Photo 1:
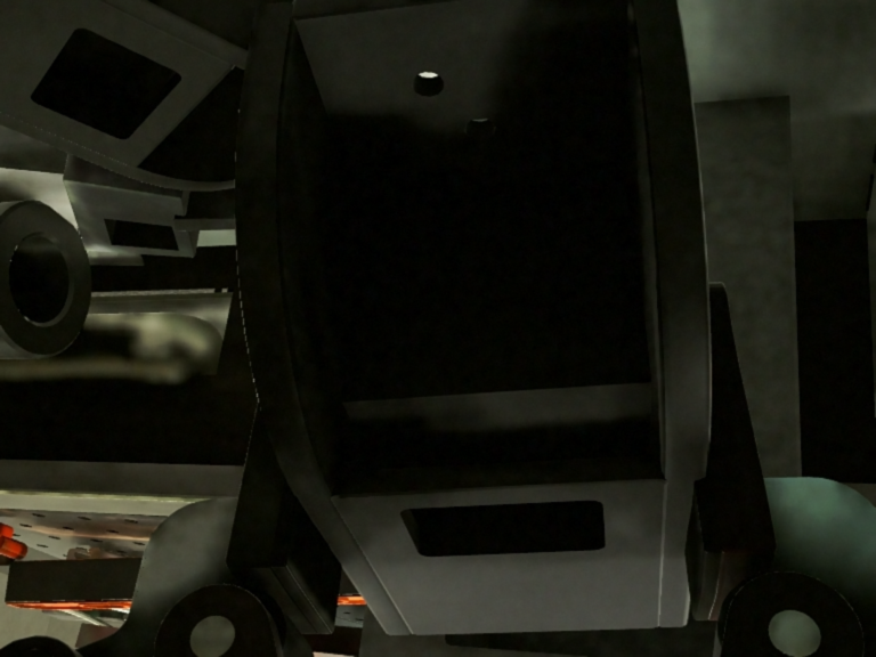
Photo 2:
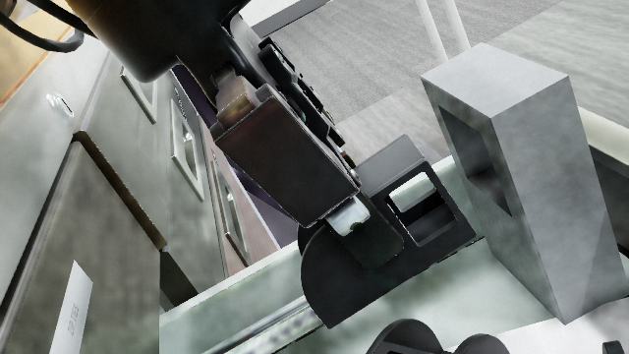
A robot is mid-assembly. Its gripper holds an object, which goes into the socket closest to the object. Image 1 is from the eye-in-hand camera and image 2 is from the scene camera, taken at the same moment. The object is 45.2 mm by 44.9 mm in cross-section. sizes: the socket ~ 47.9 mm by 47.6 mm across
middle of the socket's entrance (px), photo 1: [587, 515]
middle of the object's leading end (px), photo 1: [529, 492]
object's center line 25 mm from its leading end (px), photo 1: [514, 419]
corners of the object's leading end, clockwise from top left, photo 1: [397, 379], [657, 362], [688, 628], [385, 637]
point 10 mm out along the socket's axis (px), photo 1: [578, 500]
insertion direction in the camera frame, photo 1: [0.28, 0.40, 0.87]
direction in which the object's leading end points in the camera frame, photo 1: [0.16, 0.54, 0.82]
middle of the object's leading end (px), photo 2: [440, 181]
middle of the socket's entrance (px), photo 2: [473, 158]
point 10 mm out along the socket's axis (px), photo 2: [455, 168]
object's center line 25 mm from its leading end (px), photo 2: [396, 210]
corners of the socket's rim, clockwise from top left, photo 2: [437, 104], [481, 133], [512, 217], [467, 179]
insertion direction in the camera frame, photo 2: [0.88, -0.48, 0.02]
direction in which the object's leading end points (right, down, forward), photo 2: [0.82, -0.56, -0.15]
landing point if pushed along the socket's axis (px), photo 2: [478, 160]
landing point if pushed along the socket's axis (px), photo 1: [552, 523]
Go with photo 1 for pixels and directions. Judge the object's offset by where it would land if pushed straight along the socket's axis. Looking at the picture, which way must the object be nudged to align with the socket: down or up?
Up
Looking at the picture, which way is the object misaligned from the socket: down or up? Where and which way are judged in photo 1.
Down
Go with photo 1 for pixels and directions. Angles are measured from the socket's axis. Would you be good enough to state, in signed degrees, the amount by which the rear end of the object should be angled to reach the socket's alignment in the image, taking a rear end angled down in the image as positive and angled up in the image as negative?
+8.5°
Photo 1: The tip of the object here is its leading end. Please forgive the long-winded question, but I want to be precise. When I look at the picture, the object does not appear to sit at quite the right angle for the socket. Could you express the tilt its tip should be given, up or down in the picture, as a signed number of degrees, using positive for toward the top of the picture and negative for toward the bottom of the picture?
+8.5°
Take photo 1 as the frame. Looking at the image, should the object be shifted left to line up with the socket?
No
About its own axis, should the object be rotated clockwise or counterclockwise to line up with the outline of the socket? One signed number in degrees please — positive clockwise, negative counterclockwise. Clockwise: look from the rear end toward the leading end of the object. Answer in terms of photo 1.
7.2
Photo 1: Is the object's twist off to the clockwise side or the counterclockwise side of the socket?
counterclockwise
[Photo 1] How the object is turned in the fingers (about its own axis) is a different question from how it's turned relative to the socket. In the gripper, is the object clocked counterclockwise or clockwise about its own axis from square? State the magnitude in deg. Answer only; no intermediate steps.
0.8° counterclockwise
